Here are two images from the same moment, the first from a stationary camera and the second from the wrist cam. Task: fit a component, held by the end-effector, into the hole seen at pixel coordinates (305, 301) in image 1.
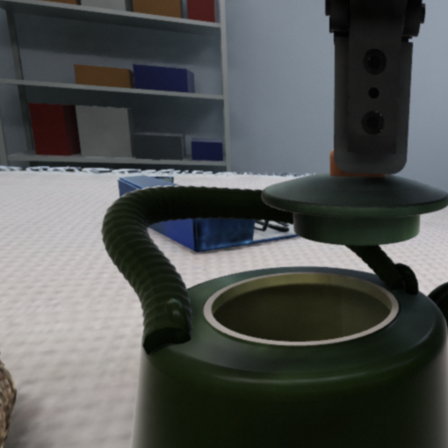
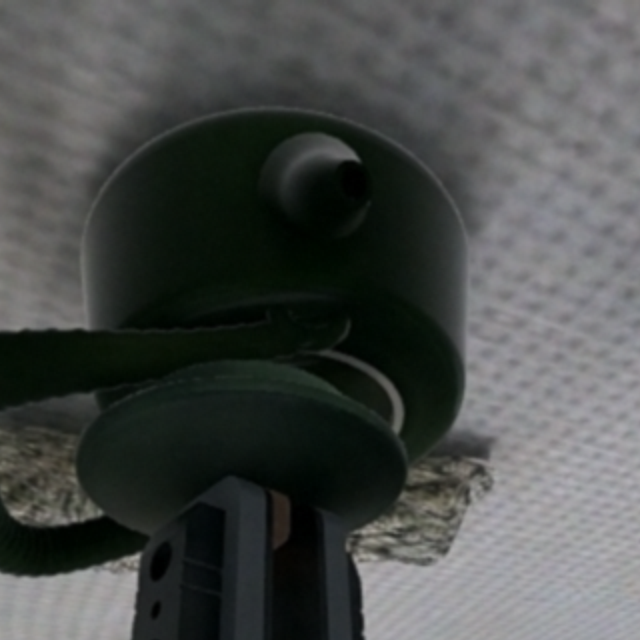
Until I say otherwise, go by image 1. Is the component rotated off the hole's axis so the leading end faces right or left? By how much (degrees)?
right, 1.7°
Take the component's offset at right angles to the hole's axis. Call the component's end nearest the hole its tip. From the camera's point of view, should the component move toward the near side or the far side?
Toward the near side.
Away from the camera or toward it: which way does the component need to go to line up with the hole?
toward
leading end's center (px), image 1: (357, 229)
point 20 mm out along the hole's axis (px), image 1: (305, 237)
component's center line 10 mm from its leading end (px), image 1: (357, 200)
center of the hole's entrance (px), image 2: (283, 424)
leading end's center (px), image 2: (247, 425)
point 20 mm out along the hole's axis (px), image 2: (285, 498)
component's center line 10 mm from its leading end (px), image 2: (246, 470)
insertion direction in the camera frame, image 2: [-0.07, -0.86, 0.50]
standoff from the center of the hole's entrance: 17.7 mm
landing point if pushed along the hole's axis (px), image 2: (247, 354)
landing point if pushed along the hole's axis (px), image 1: (355, 279)
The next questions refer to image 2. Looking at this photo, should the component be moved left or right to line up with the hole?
It should be moved right.
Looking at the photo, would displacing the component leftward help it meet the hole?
No
